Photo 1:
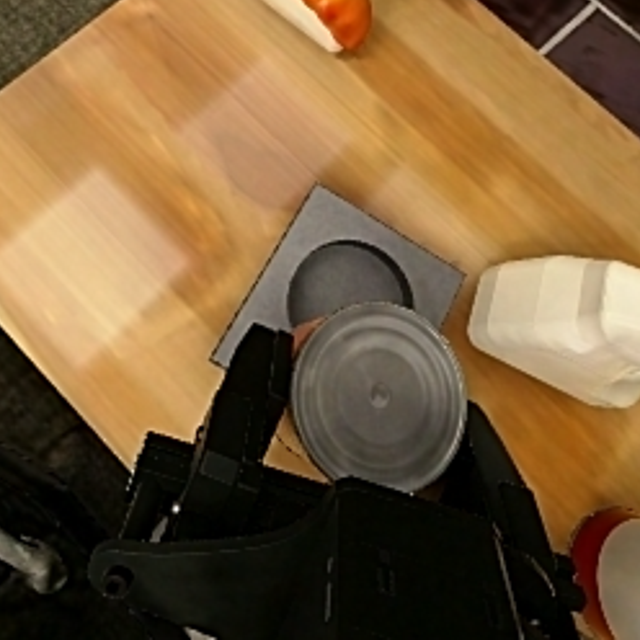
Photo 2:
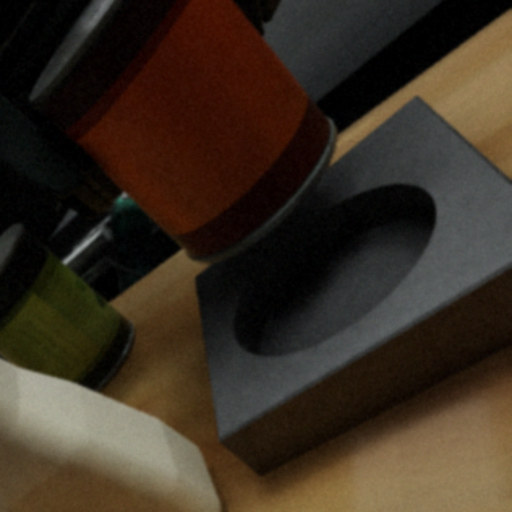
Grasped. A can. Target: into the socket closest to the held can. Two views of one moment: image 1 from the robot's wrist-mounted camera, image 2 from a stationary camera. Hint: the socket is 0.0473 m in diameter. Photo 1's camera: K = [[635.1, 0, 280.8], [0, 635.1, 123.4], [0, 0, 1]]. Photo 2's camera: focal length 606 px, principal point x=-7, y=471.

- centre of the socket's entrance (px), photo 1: x=351, y=304
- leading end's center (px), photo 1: x=327, y=388
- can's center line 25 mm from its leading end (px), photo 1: x=345, y=391
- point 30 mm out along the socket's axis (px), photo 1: x=374, y=295
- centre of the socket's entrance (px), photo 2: x=321, y=271
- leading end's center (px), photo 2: x=256, y=195
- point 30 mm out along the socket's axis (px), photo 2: x=241, y=183
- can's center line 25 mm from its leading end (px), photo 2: x=194, y=127
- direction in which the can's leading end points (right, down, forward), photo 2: [0.78, 0.51, 0.37]
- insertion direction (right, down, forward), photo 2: [0.78, 0.51, 0.37]
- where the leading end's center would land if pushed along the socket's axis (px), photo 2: x=284, y=226
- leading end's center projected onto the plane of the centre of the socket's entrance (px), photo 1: x=319, y=387

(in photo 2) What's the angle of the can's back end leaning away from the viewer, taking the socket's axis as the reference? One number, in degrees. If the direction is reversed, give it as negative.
0

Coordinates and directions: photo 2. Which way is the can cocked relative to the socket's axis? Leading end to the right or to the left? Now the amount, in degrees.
0°

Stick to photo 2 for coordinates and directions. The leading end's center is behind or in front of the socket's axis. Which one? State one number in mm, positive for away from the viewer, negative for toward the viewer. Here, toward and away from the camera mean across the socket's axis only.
30.5

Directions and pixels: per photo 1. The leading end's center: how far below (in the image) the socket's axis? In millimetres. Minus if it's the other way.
27.9

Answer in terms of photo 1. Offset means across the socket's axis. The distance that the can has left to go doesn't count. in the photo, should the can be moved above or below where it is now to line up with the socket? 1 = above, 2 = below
1

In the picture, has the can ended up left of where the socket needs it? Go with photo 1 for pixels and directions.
Yes

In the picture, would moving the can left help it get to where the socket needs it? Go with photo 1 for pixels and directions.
No

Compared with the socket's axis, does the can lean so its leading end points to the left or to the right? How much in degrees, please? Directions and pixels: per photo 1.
0°
